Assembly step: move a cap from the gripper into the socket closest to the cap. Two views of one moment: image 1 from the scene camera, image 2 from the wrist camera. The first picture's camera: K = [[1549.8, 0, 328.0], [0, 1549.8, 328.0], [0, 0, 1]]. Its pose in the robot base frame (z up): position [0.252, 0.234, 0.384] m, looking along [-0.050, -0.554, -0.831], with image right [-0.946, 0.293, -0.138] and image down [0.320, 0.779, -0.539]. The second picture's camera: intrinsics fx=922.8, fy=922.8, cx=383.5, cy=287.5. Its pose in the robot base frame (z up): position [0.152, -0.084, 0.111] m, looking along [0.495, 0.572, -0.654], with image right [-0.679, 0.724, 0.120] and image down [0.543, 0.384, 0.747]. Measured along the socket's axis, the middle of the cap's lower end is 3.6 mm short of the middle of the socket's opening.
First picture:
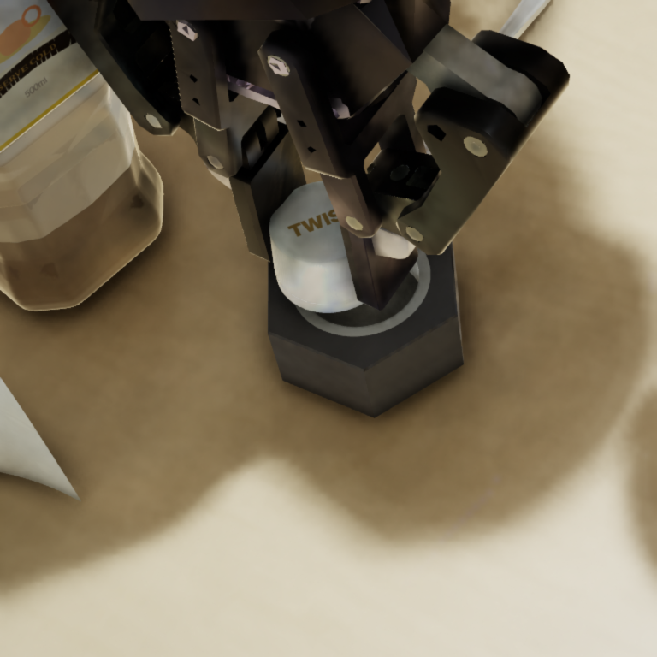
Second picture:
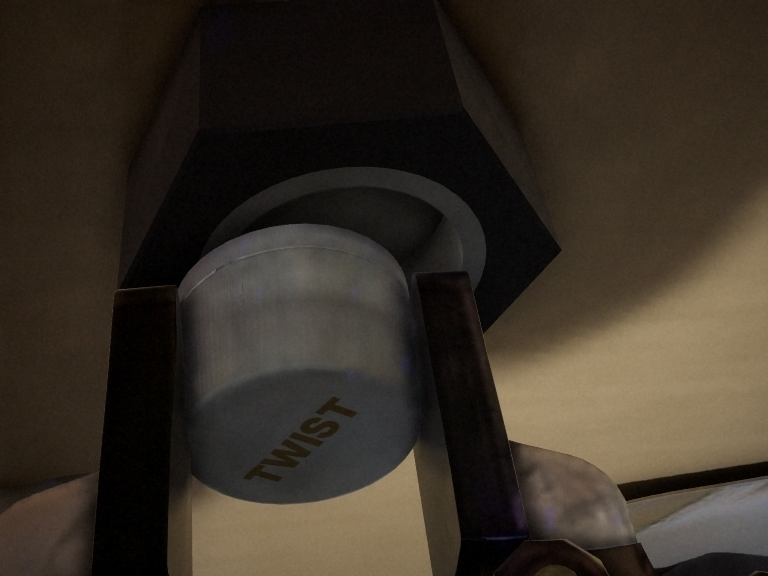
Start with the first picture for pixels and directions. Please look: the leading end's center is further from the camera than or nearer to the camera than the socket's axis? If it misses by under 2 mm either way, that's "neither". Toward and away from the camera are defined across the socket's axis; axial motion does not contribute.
Further

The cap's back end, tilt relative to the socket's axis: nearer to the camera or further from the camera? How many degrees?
Further, 1 degree

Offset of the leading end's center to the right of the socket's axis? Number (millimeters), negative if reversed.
-6.9

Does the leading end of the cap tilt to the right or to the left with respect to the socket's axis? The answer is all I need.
Left

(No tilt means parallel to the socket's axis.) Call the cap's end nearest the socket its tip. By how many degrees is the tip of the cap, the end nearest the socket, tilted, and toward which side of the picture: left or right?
2° to the left
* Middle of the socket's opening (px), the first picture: (360, 278)
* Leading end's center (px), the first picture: (332, 267)
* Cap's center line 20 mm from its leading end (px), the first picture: (324, 223)
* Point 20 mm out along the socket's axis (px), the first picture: (351, 237)
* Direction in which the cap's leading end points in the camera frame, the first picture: [0.11, 0.56, 0.82]
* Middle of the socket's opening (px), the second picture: (343, 275)
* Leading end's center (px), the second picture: (291, 309)
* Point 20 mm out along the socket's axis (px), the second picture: (358, 395)
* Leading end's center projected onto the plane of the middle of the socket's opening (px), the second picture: (290, 289)
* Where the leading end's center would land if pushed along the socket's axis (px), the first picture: (334, 274)
